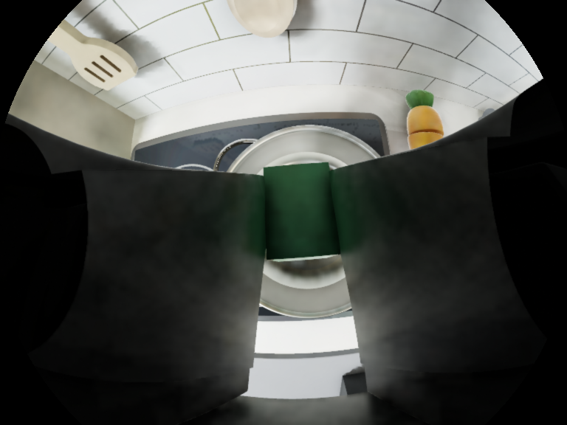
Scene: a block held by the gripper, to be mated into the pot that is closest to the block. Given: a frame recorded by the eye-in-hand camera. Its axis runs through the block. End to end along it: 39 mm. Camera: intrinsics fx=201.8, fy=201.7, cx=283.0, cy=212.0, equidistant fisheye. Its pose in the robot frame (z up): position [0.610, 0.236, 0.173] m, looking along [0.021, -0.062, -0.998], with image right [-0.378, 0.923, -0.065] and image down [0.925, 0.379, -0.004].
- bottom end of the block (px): (300, 227)
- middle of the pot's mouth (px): (312, 224)
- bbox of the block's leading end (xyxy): [274, 194, 326, 261]
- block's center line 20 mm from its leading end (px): (300, 219)
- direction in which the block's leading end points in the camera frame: [0.08, 0.26, 0.96]

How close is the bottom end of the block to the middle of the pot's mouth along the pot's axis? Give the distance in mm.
Can't tell exactly from nearly end-on: roughly 3 to 16 mm. A look from the side would settle it.
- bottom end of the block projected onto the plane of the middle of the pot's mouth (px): (299, 226)

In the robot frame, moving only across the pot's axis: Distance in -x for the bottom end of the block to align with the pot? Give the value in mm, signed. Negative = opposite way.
4.0

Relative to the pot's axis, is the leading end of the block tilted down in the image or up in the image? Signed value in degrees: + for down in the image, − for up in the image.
15

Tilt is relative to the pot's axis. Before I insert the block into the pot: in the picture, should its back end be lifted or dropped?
Dropped

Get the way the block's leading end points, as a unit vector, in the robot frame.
[0.23, 0.11, -0.97]

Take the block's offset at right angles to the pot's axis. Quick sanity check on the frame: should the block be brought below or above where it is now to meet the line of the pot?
Above

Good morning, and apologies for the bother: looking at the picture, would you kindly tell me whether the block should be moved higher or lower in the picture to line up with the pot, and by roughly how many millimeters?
Higher, by 1.4 mm

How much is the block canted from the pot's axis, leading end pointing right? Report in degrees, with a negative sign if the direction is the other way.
1

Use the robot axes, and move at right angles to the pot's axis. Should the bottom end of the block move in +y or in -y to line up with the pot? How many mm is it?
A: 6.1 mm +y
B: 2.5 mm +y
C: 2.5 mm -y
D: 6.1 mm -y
A

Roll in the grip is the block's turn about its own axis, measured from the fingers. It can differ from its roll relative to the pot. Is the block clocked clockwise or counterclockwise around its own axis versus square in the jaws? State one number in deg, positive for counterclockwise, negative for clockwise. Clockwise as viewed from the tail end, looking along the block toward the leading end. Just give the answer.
1
